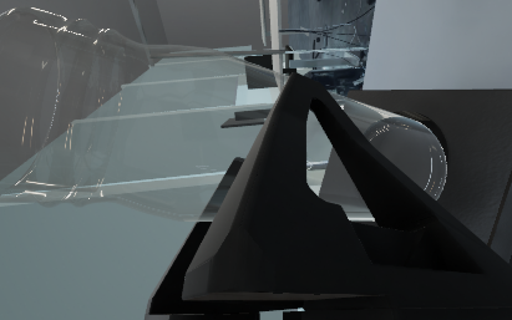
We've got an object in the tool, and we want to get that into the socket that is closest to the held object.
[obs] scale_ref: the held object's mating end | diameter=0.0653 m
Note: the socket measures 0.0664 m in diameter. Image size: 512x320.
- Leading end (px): [392, 167]
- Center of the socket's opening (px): [394, 156]
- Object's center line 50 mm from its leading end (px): [334, 157]
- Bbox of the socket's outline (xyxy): [355, 111, 448, 204]
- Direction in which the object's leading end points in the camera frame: [0.87, 0.17, 0.46]
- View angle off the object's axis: 35°
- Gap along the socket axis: 13 mm
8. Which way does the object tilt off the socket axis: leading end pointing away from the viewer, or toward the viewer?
Toward
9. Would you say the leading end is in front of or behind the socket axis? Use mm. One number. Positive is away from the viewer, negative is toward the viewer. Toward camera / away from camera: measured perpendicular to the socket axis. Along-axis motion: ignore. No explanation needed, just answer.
-9
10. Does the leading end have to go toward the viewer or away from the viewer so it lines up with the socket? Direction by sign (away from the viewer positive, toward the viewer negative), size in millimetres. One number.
9
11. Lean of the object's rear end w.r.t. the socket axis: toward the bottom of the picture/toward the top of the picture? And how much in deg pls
Down, 3°
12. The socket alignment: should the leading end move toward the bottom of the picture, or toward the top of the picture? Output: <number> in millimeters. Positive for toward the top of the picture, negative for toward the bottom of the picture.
8
